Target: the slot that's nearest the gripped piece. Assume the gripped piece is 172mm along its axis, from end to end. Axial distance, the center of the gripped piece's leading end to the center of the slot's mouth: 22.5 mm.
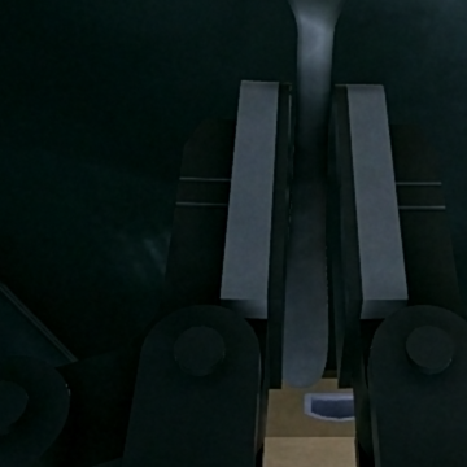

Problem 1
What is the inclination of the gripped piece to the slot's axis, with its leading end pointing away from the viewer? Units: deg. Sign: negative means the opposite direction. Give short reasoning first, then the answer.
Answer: If it were straight, the gripped piece would be seen about 23° from end-on
It's seen about 24° from end-on
Its tail end leans 24 - 23 = 1° away from the viewer, so its leading end points toward the viewer
=> -1
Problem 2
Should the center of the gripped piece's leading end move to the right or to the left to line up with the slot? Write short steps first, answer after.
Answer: Leading end at (301, 384), slot at (339, 407)
Gap along the axis ≈ 22.5 mm
Pushed straight in, it lands at (298, 419)
Its miss has a component of 38.9 px to the left
Scale that way ≈ 3.8 px/mm
Offset = 38.9 / 3.8 = 10.2 mm
=> Right
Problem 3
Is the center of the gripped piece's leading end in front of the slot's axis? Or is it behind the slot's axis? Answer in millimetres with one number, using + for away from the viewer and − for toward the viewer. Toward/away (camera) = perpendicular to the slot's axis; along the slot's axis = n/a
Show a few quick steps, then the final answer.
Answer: Leading end at (301, 384), slot at (339, 407)
Gap along the axis ≈ 22.5 mm
Pushed straight in, it lands at (298, 419)
Its miss has a component of 17.8 px toward the viewer
Scale that way ≈ 3.62 px/mm
Offset = 17.8 / 3.62 = 4.9 mm
=> -4.9
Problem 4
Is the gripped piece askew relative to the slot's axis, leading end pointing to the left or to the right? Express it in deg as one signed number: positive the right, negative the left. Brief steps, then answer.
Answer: Leading end at (301, 384)
50 mm back along its center line: (306, 274)
If it were straight, that would be at (311, 277)
The difference has a component of 4.9 px to the left
At about 5.36 px/mm, that's 4.9 / 5.36 = 0.9 mm
Its tail end leans asin(0.9 / 50) = 1° that way, so its leading end points to the right
=> 1
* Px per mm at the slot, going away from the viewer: 3.6
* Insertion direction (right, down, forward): [-0.11, 0.56, 0.82]
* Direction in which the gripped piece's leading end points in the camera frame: [-0.10, 0.57, 0.82]
